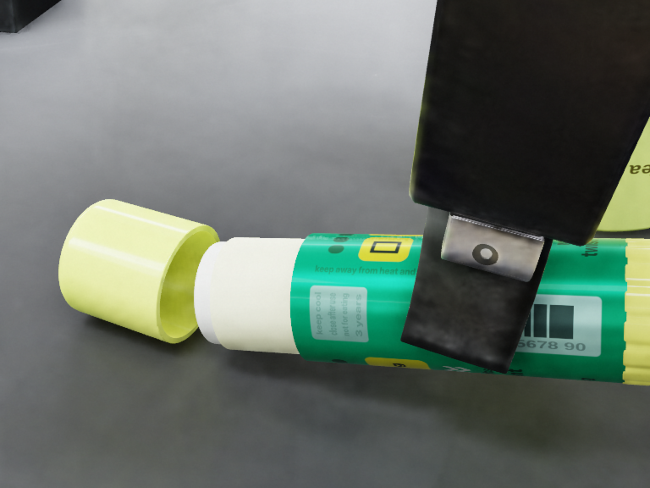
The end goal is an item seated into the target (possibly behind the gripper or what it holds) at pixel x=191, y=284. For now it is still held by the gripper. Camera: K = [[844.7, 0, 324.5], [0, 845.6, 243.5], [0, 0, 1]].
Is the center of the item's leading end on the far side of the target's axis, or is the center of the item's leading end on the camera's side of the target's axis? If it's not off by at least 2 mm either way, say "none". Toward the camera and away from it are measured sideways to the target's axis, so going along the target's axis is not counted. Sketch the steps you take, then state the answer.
Leading end at (216, 292), target at (191, 284)
Gap along the axis ≈ 8.5 mm
Pushed straight in, it lands at (186, 283)
Its miss has a component of 4.7 px towards the camera
Scale that way ≈ 1.86 px/mm
Offset = 4.7 / 1.86 = 2.5 mm
Final answer: camera's side

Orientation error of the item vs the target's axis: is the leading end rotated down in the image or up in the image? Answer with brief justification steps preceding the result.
Leading end at (216, 292)
50 mm back along its center line: (417, 301)
If it were straight, that would be at (410, 353)
The difference has a component of 51.8 px up in the image
At about 4.47 px/mm, that's 51.8 / 4.47 = 11.6 mm
Its back end leans asin(11.6 / 50) = 13° that way, so its leading end points down in the image
Final answer: down
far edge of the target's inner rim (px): (214, 291)
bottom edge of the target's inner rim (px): (173, 338)
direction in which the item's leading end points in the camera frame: [-0.94, -0.02, 0.33]
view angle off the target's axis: 63°
